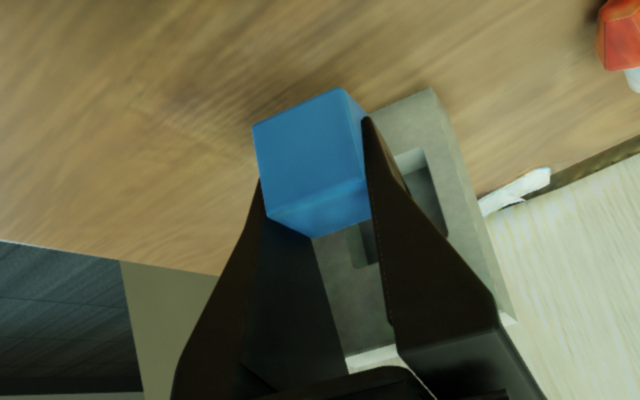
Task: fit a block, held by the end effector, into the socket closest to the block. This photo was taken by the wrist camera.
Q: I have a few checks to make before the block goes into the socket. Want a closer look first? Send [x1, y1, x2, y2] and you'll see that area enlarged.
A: [290, 70, 540, 320]
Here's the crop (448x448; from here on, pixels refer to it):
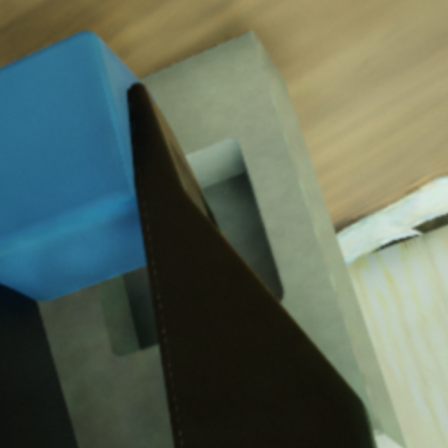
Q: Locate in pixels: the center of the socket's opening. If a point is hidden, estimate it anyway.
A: (175, 246)
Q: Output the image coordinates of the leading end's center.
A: (98, 199)
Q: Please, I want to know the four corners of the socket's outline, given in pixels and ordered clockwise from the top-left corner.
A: (77, 199), (236, 135), (286, 300), (113, 359)
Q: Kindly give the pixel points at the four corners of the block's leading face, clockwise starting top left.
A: (9, 155), (155, 93), (198, 249), (41, 306)
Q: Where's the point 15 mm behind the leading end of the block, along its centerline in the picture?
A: (62, 171)
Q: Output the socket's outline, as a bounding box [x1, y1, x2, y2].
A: [77, 135, 286, 359]
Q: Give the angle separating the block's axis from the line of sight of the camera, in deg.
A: 30 degrees
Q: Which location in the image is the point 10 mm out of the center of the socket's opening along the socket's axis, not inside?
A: (157, 231)
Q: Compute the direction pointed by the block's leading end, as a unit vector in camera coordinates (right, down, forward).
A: [0.44, 0.28, 0.85]
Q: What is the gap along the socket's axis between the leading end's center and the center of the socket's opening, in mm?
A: 29.2 mm
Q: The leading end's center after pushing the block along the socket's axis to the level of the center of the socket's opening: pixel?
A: (158, 247)
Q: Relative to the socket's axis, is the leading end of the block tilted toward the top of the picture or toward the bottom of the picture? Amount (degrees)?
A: up, 1 degree
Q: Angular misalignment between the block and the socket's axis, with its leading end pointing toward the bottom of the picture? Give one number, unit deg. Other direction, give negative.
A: -1
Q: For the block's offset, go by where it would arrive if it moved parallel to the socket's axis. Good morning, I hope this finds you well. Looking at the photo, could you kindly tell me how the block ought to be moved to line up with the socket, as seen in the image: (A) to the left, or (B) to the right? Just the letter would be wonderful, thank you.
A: B
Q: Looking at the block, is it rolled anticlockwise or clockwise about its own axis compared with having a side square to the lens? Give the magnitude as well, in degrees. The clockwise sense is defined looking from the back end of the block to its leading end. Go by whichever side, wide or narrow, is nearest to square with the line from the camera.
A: clockwise, 35 degrees
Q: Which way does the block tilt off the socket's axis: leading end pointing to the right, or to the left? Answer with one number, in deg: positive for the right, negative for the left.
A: -1
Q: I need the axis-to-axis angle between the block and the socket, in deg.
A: 1 degree
